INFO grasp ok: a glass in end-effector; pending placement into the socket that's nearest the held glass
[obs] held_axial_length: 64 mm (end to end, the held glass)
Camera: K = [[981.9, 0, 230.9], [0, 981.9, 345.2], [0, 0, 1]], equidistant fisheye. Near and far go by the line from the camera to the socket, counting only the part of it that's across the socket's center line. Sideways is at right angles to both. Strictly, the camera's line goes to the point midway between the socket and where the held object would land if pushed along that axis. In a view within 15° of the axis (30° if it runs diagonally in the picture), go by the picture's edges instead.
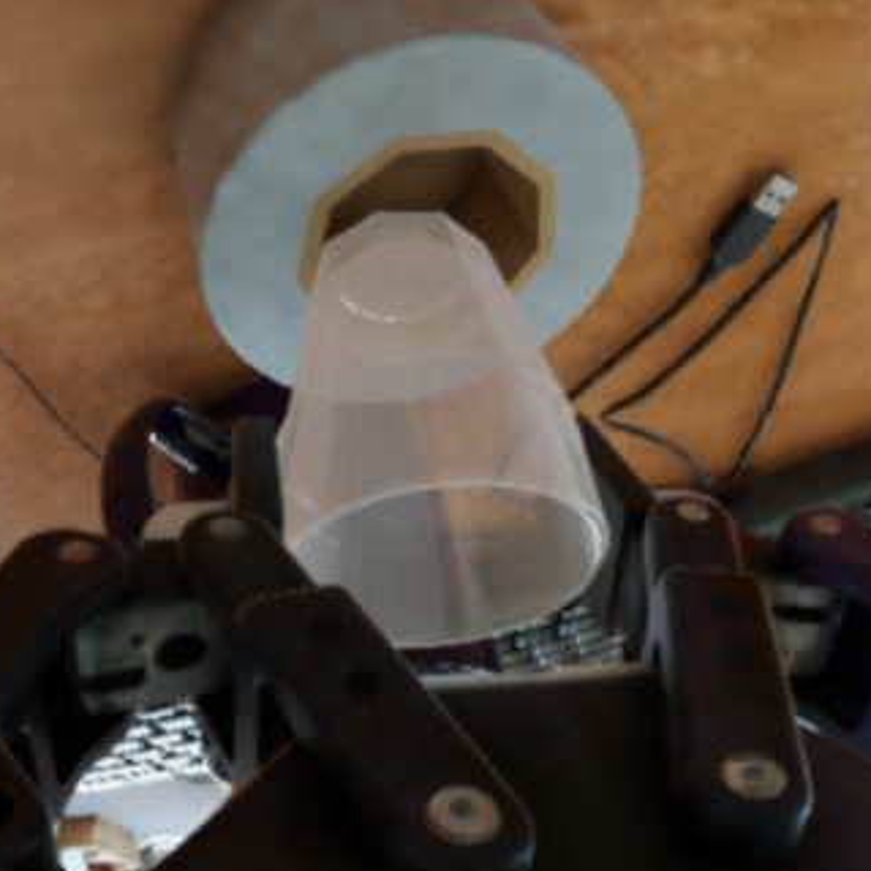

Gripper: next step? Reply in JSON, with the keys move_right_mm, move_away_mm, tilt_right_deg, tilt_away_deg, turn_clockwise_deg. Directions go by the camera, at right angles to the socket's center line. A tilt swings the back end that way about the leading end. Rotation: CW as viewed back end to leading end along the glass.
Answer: {"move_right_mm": 7.9, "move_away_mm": 4.4, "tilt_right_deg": 9, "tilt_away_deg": 1, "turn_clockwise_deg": 0}
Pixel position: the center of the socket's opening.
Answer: (432, 244)
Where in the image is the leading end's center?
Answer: (400, 274)
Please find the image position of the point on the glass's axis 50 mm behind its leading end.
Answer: (433, 498)
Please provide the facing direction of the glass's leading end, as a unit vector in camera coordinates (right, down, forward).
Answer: [0.01, -0.74, 0.67]
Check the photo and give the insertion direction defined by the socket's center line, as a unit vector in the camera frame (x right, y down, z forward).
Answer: [-0.14, -0.70, 0.70]
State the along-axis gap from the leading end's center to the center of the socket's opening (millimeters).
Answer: 8.7 mm
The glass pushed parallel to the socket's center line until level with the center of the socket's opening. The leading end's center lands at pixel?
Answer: (388, 246)
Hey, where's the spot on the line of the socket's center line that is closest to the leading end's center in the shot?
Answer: (445, 273)
